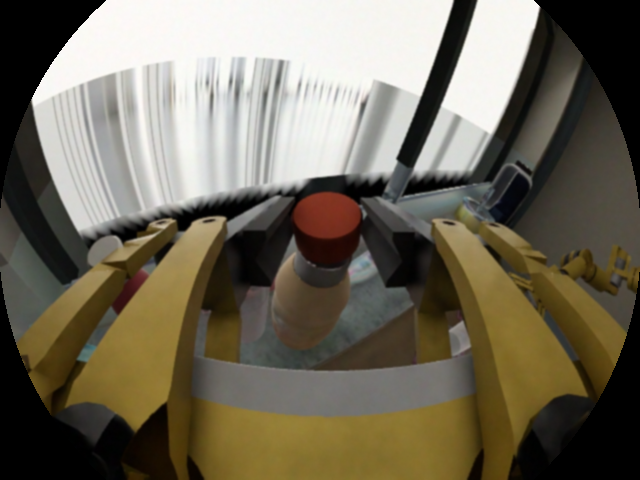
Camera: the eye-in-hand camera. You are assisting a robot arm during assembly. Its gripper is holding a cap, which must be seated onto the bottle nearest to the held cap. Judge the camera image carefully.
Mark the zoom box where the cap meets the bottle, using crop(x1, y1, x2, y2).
crop(250, 180, 350, 280)
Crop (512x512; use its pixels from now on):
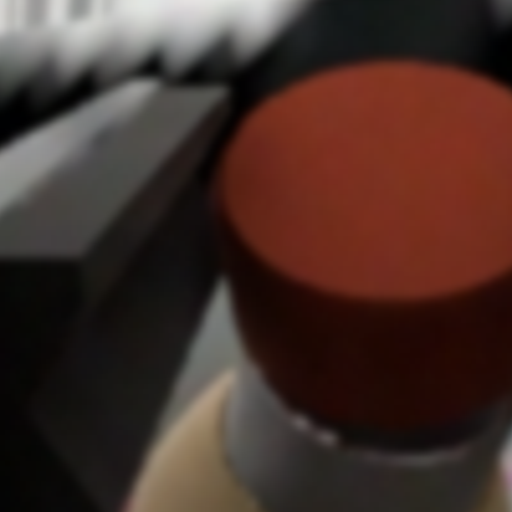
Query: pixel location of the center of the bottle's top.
(389, 350)
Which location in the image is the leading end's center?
(396, 289)
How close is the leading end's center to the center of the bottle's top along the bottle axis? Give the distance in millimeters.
6.3 mm
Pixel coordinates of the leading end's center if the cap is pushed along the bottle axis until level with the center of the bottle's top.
(384, 325)
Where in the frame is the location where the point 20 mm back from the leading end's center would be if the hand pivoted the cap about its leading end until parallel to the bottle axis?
(439, 161)
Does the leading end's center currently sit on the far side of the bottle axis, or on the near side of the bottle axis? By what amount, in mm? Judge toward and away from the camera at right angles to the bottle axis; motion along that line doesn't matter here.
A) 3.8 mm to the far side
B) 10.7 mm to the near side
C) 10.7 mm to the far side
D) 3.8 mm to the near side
A
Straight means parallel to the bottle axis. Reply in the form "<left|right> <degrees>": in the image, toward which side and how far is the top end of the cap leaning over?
left 12
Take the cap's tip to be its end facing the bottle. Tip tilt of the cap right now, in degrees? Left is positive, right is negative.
-12°
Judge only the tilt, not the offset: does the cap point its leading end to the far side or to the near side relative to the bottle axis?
Far side
